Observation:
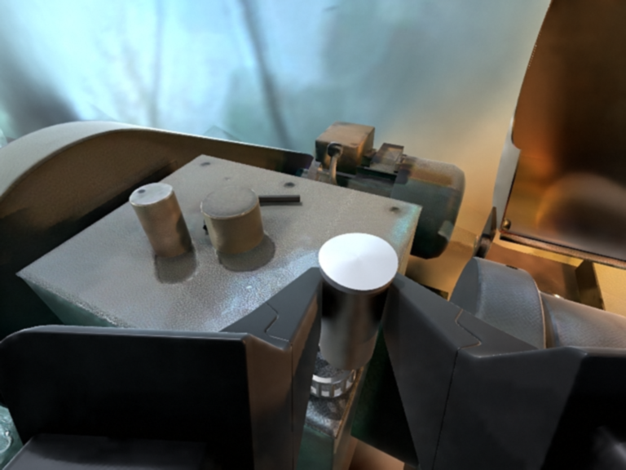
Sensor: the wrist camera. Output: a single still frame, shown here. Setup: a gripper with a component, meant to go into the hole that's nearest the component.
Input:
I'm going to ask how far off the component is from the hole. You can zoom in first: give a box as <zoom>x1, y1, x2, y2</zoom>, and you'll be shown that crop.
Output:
<zoom>240, 220, 460, 440</zoom>
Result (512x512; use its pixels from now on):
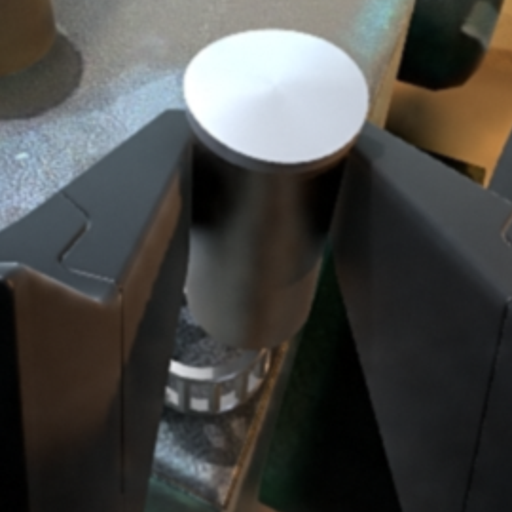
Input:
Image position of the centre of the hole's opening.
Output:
(202, 309)
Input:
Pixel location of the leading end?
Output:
(247, 290)
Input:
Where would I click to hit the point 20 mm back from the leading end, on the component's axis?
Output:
(257, 215)
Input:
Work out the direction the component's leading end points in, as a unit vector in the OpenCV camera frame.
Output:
[0.00, 0.75, 0.66]
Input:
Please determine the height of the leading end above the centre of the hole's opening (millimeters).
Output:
11.5 mm
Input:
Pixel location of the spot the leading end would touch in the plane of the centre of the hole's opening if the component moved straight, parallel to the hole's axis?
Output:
(244, 326)
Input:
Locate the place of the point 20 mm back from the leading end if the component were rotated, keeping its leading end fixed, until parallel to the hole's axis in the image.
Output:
(254, 214)
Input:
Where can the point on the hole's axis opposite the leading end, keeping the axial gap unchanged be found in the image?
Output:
(202, 272)
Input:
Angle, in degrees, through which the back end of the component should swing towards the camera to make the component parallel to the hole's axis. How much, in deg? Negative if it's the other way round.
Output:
-1
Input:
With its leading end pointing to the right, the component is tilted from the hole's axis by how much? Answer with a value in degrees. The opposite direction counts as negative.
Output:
-1
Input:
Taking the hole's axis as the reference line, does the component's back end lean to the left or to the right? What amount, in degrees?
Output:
Right, 1°
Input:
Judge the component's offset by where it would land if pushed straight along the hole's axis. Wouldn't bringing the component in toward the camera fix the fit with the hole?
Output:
No
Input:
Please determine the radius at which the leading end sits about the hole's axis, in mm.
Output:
7.7 mm
